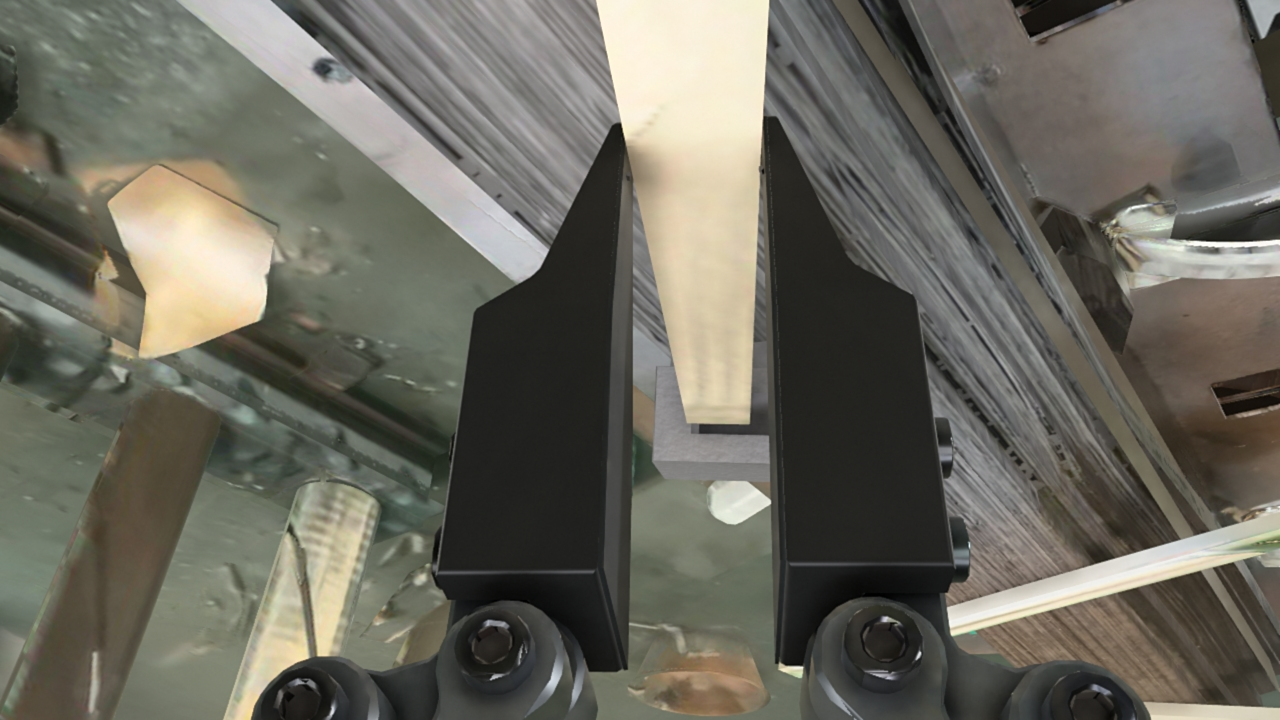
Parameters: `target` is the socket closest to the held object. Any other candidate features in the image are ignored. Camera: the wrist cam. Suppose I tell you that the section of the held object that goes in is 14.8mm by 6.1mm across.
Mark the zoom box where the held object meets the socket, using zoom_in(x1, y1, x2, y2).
zoom_in(600, 290, 800, 490)
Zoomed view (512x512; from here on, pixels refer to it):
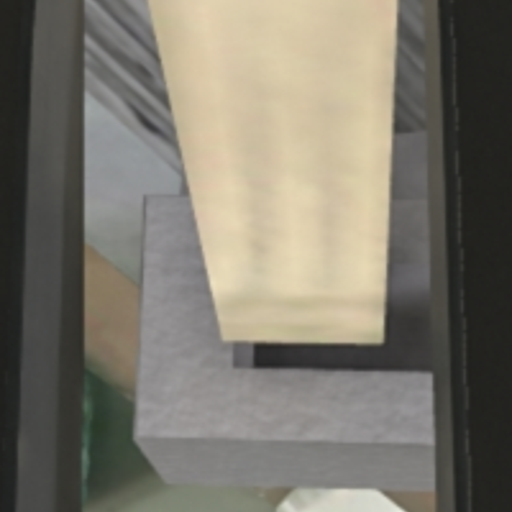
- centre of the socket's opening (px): (335, 316)
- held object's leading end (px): (304, 310)
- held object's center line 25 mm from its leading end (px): (300, 241)
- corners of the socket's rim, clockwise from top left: (235, 260), (439, 264), (438, 373), (231, 368)
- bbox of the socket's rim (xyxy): [231, 260, 439, 373]
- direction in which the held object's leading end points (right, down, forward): [0.08, 0.27, 0.96]
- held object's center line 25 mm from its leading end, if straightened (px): (292, 254)
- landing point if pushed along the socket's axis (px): (305, 315)

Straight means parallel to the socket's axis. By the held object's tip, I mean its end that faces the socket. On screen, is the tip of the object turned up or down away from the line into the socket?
down

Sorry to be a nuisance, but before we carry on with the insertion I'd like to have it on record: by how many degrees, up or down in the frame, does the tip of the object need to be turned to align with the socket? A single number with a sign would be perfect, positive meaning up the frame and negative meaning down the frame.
+3°

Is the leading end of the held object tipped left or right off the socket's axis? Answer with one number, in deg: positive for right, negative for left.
-1

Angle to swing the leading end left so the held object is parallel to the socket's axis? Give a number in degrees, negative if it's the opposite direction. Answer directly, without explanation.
-1
